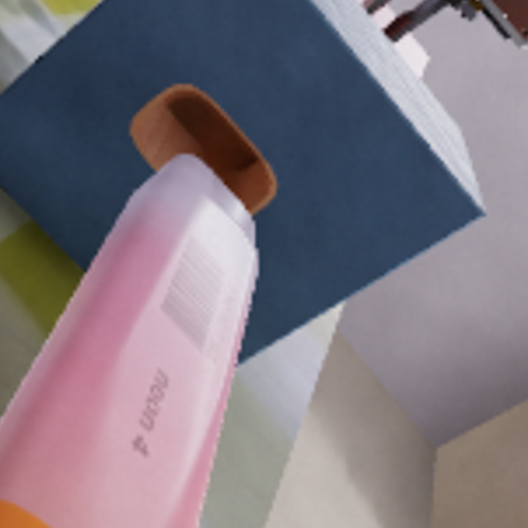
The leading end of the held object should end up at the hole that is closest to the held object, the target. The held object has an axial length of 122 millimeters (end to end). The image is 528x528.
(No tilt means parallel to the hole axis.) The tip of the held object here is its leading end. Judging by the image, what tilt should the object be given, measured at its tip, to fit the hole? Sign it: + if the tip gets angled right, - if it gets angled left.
-1.8°
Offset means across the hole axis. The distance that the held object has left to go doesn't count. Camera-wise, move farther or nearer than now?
Farther
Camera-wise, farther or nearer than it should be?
Nearer
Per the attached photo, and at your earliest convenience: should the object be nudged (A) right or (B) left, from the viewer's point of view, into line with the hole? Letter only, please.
B
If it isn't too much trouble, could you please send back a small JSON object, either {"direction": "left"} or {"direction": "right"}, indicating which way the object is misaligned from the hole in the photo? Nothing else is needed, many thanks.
{"direction": "right"}
